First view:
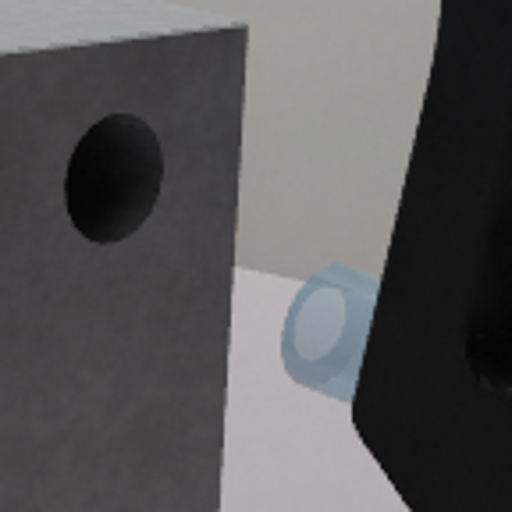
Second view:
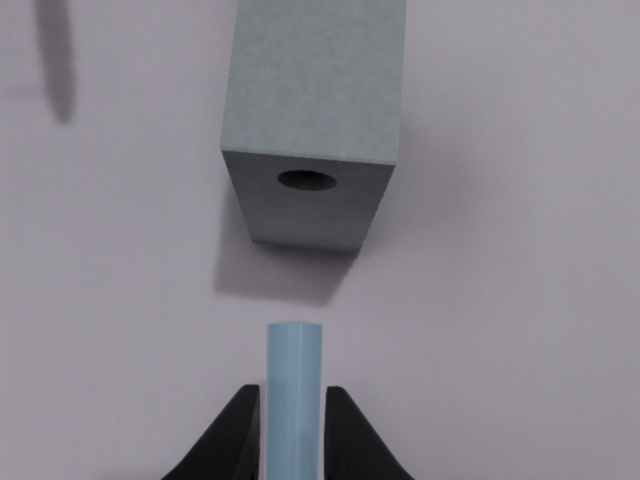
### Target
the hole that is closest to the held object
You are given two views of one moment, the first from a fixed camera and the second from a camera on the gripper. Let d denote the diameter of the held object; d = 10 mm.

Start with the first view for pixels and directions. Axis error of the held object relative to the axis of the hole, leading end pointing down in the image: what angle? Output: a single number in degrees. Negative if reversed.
-4
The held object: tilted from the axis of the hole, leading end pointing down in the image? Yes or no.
no
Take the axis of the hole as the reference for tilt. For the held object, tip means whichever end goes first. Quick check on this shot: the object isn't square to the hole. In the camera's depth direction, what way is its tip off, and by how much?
Toward the camera, 6°
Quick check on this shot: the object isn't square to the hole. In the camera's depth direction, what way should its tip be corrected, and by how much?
Away from the camera, 6°
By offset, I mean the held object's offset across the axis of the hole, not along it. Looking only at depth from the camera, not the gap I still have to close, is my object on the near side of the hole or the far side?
It's on the far side.
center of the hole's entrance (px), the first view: (114, 178)
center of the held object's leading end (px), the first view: (319, 323)
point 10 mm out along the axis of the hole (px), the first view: (200, 202)
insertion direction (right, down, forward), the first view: [-0.66, -0.17, 0.73]
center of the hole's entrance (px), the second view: (307, 181)
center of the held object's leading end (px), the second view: (294, 321)
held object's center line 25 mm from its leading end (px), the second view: (291, 468)
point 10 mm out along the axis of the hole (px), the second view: (302, 236)
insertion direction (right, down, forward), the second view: [0.08, -0.97, 0.24]
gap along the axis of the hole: 23.9 mm
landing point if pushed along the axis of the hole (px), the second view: (306, 192)
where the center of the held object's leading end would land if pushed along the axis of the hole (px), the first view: (109, 260)
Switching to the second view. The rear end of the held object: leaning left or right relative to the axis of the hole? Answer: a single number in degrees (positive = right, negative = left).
4
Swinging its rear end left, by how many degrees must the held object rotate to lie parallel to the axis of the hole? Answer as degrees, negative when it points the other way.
4
